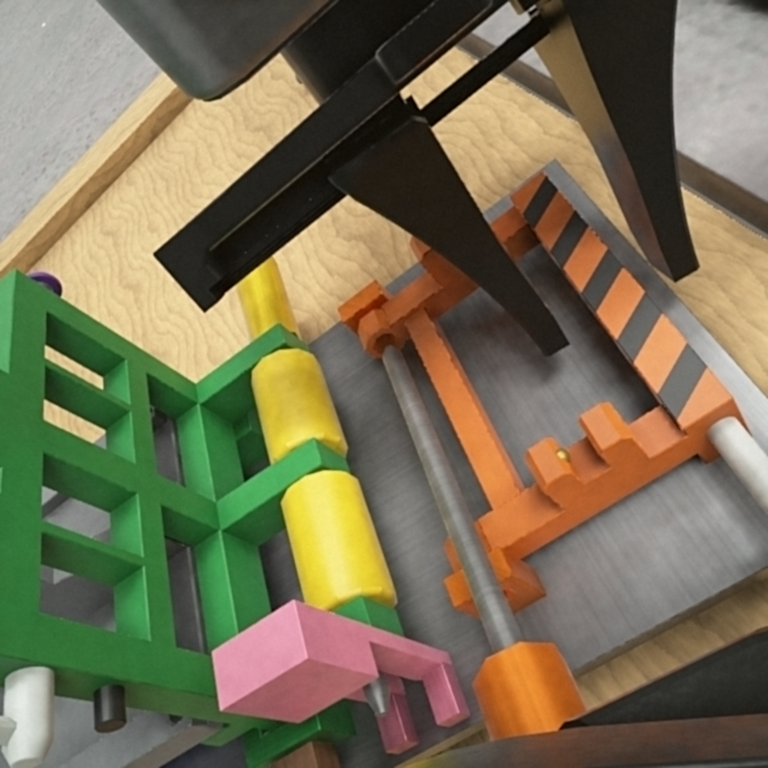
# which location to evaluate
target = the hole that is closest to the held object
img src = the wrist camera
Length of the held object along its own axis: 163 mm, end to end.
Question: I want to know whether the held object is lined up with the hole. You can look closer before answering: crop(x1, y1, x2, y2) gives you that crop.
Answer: crop(330, 310, 450, 430)
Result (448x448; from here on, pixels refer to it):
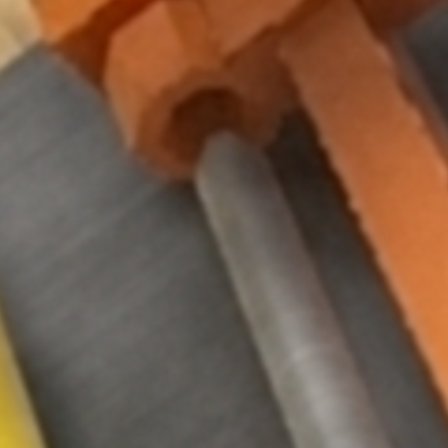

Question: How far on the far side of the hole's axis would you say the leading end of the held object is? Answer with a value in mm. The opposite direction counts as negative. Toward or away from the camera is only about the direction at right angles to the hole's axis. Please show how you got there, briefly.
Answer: Leading end at (221, 143), hole at (209, 123)
Gap along the axis ≈ 4.8 mm
Pushed straight in, it lands at (203, 105)
Its miss has a component of 19.2 px towards the camera
Scale that way ≈ 8.18 px/mm
Offset = 19.2 / 8.18 = 2.3 mm
=> -2.3

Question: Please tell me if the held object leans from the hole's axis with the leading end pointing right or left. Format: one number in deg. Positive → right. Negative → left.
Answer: 1

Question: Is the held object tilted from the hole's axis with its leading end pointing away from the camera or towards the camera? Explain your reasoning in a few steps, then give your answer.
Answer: If it were straight, the held object would be seen about 47° from end-on
It's seen about 32° from end-on
Its rear end leans 47 - 32 = 15° towards the camera, so its leading end points away from the camera
=> Away
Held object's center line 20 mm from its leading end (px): (272, 273)
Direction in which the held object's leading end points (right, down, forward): [-0.19, -0.54, 0.82]
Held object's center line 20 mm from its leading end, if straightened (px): (296, 316)
